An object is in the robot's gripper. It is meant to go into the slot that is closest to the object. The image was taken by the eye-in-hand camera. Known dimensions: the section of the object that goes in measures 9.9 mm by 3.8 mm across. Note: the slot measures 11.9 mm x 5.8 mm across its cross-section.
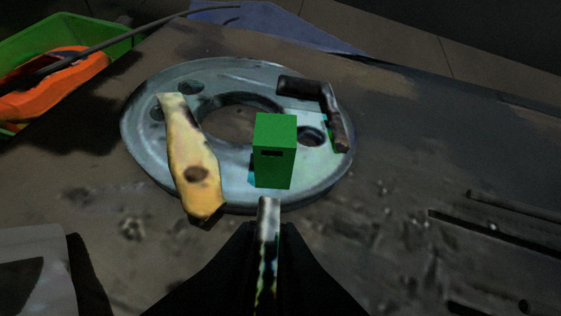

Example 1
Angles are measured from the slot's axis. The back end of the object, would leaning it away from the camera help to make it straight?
No
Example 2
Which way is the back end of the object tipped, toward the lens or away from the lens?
Away from the lens
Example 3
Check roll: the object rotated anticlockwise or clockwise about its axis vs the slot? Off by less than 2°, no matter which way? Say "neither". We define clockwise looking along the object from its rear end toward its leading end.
clockwise
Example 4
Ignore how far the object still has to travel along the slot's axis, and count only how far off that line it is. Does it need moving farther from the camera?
Yes.
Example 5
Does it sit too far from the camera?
No.
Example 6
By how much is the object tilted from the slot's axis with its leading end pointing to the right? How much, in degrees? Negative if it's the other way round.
0
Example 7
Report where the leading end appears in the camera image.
(269, 198)
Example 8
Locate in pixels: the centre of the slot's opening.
(272, 153)
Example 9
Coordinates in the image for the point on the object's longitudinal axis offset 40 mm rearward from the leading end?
(262, 299)
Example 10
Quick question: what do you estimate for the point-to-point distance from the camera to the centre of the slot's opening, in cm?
13.3 cm
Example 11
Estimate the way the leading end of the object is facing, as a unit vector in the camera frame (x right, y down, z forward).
[0.04, -0.87, 0.49]
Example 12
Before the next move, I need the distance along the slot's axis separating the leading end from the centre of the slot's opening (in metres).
0.0303 m
